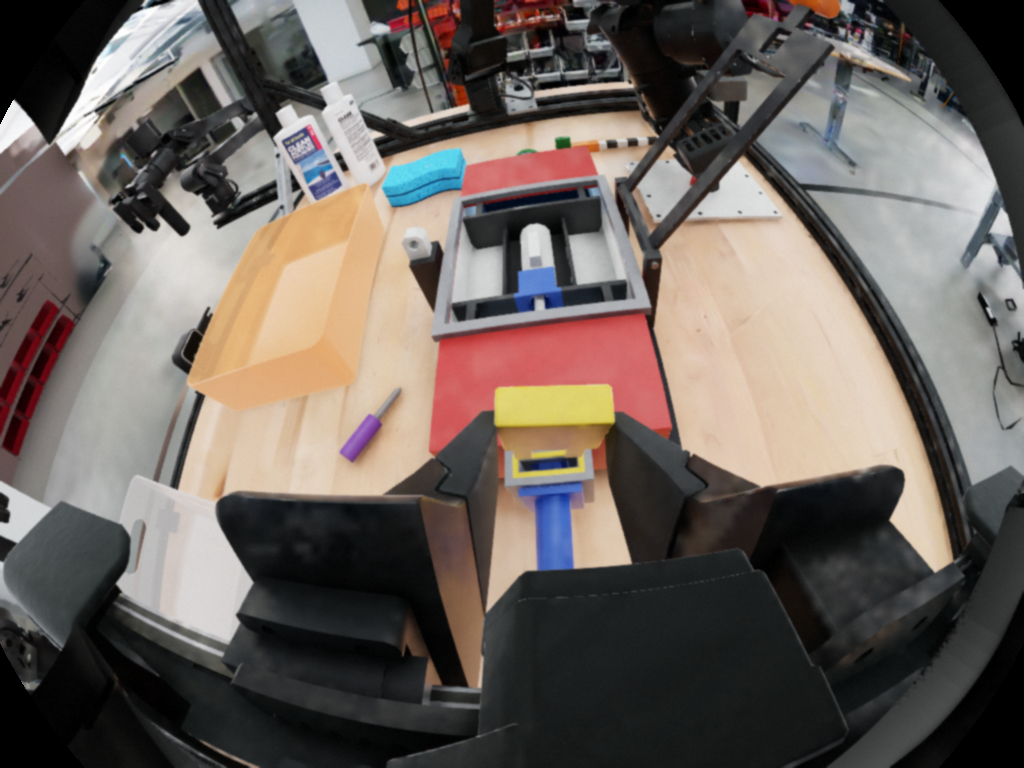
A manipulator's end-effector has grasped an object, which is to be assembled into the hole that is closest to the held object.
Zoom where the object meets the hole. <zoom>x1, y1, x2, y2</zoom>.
<zoom>400, 350, 630, 580</zoom>
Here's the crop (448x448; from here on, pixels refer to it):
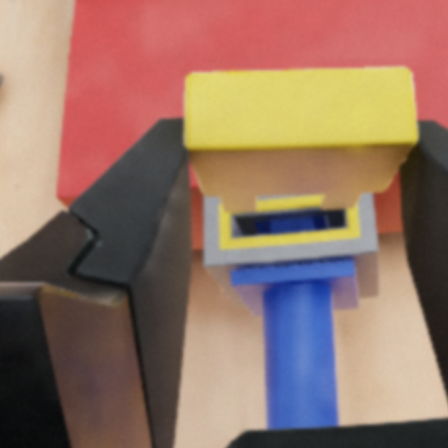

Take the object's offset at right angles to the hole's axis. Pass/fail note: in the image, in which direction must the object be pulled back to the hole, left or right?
Left

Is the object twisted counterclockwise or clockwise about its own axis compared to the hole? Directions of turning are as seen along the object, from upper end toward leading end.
Clockwise

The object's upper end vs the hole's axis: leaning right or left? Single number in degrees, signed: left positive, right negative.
-5

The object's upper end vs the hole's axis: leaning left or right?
Right

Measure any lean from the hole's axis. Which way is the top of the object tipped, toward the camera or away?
toward

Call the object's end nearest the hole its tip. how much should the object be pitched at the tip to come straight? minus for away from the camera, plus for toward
+11°

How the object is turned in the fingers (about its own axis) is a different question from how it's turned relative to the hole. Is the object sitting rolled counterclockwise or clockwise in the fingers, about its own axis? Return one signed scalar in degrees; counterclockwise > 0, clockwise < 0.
-1

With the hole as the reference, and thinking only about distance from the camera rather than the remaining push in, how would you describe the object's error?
Closer to the camera than the target

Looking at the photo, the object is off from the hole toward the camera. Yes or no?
Yes
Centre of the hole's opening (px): [288, 220]
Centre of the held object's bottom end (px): [288, 205]
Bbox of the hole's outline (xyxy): [230, 202, 348, 238]
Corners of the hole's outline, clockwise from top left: [230, 213], [346, 202], [348, 228], [230, 238]
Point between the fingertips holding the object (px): [295, 153]
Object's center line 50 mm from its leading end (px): [298, 132]
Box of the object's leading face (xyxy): [227, 197, 348, 212]
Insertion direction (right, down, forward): [0.20, 0.51, 0.84]
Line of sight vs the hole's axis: 21°
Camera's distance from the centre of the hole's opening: 18.8 cm
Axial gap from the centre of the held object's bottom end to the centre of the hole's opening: 2.97 cm
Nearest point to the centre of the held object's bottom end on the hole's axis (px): [271, 173]
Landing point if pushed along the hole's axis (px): [302, 248]
